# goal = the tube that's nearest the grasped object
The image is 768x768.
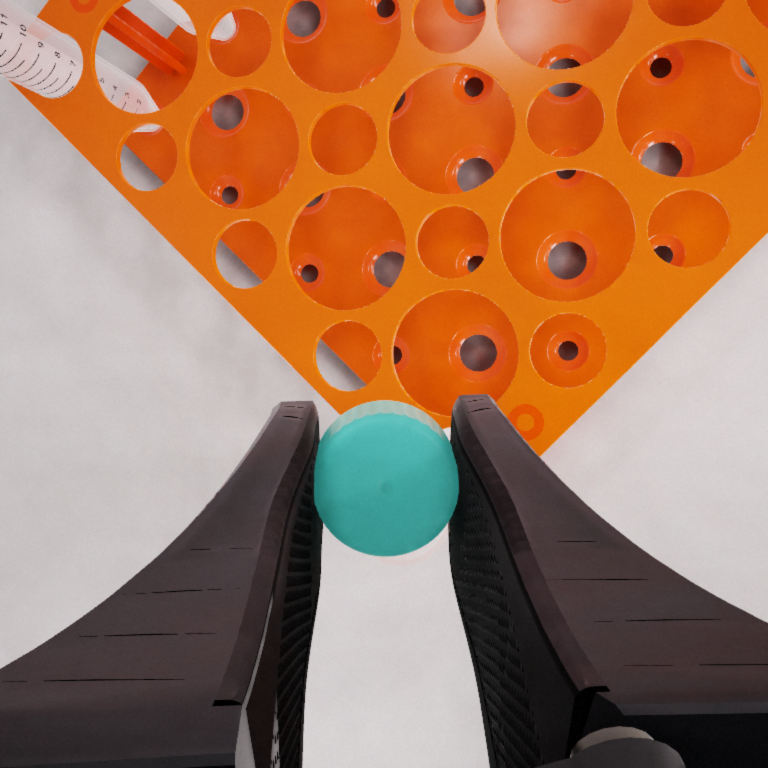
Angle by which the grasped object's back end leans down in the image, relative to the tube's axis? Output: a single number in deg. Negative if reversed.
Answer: +3.9

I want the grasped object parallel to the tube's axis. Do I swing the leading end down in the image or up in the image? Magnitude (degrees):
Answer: down, 3.9 deg

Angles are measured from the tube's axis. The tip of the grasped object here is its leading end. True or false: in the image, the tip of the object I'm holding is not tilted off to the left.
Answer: False

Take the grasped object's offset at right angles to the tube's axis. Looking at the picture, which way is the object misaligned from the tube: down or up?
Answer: Up

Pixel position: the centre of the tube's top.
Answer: (398, 512)

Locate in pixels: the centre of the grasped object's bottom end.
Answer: (384, 470)

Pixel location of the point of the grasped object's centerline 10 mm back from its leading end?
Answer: (386, 486)

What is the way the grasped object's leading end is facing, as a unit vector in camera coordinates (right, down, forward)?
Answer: [-0.02, -0.11, 0.99]

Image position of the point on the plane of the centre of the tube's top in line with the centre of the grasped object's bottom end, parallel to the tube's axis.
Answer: (393, 464)

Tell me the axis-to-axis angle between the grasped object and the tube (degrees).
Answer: 14.9 deg
